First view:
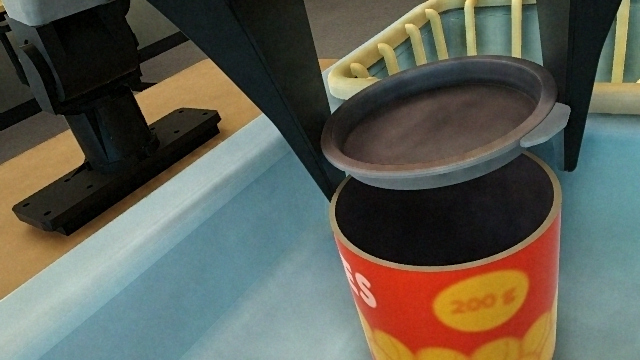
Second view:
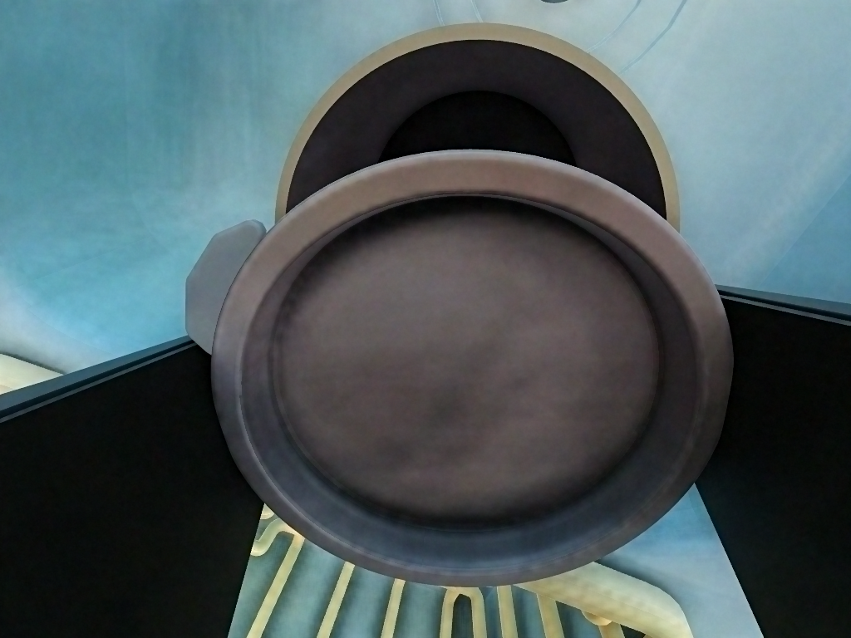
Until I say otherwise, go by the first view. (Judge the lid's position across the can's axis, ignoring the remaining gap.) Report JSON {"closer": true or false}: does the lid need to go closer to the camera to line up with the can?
{"closer": true}
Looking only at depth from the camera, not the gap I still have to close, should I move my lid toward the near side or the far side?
Toward the near side.
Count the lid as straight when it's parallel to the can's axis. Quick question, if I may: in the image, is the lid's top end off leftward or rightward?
It is off 5° leftward.
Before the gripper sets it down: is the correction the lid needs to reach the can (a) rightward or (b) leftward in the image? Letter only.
b
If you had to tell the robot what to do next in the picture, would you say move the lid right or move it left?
I'd say move it left.
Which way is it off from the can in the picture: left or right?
Right
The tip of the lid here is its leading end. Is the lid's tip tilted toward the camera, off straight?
No.
